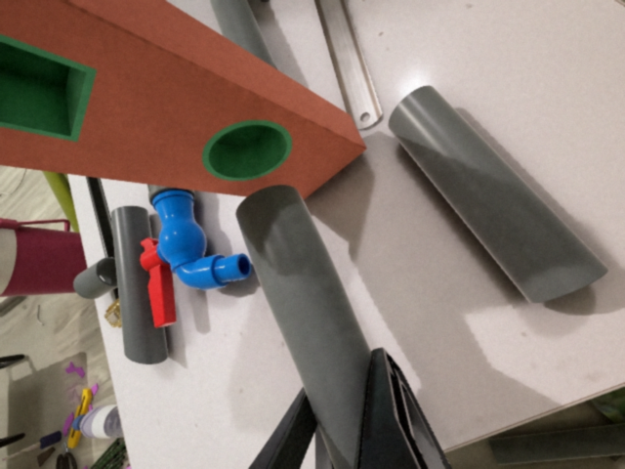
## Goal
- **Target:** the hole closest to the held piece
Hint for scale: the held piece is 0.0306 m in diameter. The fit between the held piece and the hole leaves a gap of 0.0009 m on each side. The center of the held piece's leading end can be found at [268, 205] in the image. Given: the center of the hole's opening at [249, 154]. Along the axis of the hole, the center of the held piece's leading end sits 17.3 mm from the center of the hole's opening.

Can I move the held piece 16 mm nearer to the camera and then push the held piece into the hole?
No. Swing the held piece's tail end 4° to the left and 3° further from the camera, pivoting on its leading end. Then make that move, and push it straight in.

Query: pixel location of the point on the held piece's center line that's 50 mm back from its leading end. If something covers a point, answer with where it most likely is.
[313, 310]

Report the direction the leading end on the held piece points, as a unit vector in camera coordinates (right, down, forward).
[-0.40, -0.85, 0.34]

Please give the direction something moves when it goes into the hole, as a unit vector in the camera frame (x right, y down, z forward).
[-0.34, -0.89, 0.30]

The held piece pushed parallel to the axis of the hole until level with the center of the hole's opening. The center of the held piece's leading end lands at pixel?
[257, 174]
